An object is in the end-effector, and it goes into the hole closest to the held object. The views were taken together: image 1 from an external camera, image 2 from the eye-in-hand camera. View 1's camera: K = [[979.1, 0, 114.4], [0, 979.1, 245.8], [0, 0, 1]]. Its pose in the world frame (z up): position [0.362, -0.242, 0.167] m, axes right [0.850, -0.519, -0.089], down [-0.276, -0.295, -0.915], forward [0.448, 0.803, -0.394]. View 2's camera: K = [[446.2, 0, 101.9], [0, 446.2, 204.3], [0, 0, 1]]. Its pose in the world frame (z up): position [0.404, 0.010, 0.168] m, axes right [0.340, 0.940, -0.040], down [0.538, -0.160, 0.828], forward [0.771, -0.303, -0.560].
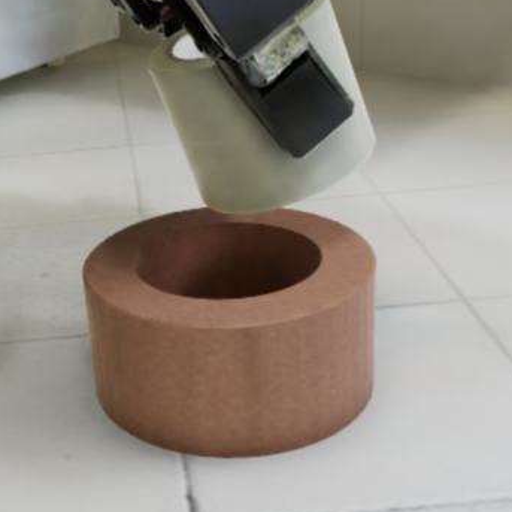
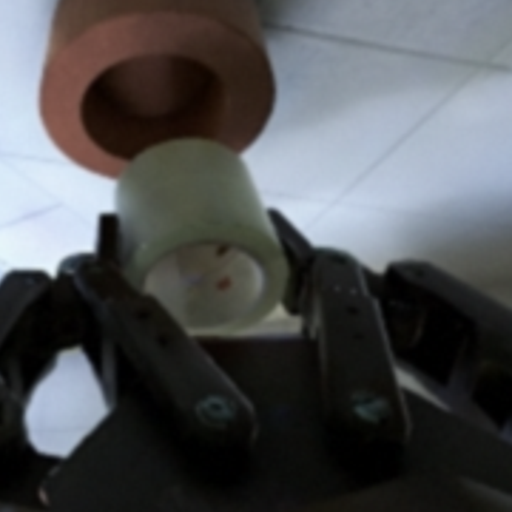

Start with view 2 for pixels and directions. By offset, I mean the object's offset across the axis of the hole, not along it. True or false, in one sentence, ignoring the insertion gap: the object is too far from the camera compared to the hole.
True, it is too far from the camera.
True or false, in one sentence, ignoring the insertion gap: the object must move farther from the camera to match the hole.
False, it must not move farther from the camera.
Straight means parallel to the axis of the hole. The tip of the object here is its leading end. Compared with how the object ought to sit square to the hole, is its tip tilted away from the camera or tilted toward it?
Away from the camera
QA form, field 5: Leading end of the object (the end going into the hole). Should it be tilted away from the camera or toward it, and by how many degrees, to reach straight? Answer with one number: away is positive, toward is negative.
-17°
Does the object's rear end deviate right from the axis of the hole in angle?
Yes
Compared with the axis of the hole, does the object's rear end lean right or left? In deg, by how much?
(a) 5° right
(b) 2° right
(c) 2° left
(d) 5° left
a
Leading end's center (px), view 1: (286,167)
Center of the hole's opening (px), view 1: (226,257)
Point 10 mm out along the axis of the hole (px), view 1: (224,227)
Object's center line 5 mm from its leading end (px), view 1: (281,153)
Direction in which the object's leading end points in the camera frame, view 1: [0.39, 0.83, 0.39]
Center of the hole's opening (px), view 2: (153,115)
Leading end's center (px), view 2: (182,199)
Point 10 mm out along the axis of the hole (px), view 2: (154,135)
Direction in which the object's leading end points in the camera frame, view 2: [0.01, -0.62, 0.79]
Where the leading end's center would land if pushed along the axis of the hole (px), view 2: (179,158)
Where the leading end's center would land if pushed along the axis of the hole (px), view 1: (287,229)
